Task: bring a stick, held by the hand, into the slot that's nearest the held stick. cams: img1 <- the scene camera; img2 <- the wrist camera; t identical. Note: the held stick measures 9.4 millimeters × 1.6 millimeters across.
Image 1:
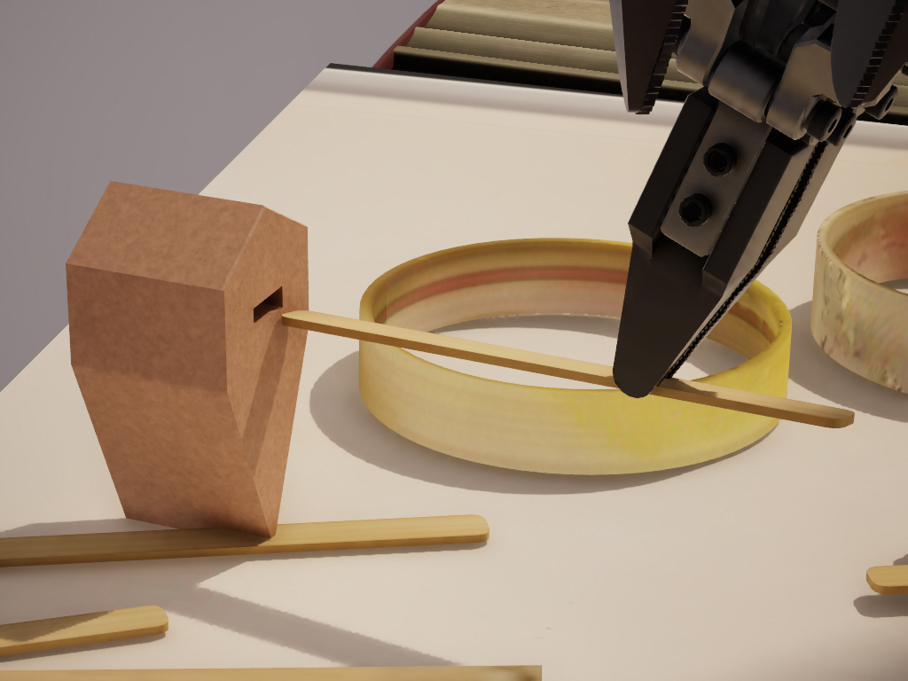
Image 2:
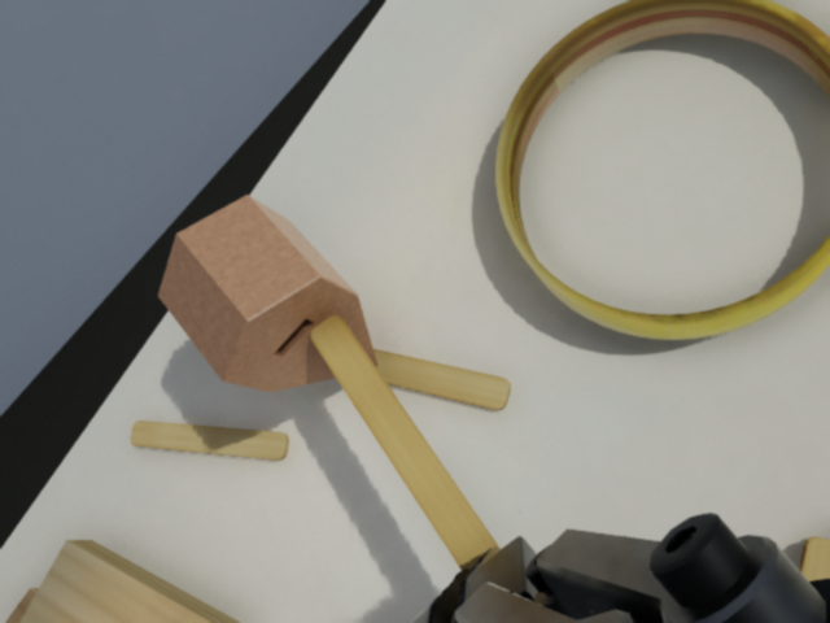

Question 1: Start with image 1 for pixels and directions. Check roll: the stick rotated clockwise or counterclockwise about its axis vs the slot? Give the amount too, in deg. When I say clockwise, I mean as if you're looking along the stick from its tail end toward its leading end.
clockwise, 13°
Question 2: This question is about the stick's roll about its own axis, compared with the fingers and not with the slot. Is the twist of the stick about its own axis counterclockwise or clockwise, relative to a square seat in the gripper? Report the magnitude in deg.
clockwise, 9°
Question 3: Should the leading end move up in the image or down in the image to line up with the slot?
up
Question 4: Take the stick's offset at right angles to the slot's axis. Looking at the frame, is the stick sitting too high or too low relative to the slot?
Too low
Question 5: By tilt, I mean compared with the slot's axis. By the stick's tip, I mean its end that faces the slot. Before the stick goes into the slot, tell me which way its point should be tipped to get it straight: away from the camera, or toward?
Toward
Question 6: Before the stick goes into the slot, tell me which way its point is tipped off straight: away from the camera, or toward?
Away
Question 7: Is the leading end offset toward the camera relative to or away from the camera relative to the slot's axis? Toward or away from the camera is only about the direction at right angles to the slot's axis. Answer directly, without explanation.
away
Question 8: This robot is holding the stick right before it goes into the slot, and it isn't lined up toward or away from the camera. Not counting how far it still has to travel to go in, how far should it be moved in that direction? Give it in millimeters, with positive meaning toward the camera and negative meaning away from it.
+8.3 mm
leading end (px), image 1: [289, 316]
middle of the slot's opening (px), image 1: [268, 307]
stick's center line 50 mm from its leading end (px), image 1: [522, 360]
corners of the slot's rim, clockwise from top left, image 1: [253, 308], [282, 285], [282, 307], [253, 330]
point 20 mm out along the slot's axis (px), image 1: [365, 324]
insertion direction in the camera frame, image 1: [-0.92, -0.16, 0.35]
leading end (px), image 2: [323, 323]
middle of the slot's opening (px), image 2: [294, 338]
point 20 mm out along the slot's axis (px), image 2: [340, 393]
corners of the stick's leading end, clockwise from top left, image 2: [307, 332], [336, 312], [338, 314], [310, 334]
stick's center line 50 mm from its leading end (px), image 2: [430, 483]
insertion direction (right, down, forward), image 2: [-0.63, -0.66, 0.42]
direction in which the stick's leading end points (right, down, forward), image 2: [-0.54, -0.72, 0.44]
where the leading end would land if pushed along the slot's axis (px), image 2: [321, 321]
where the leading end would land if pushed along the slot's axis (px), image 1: [285, 316]
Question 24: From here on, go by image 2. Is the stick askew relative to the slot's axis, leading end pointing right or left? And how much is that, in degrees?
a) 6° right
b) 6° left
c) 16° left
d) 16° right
a
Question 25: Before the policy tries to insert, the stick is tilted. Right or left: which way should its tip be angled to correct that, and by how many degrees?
Left, 6 degrees
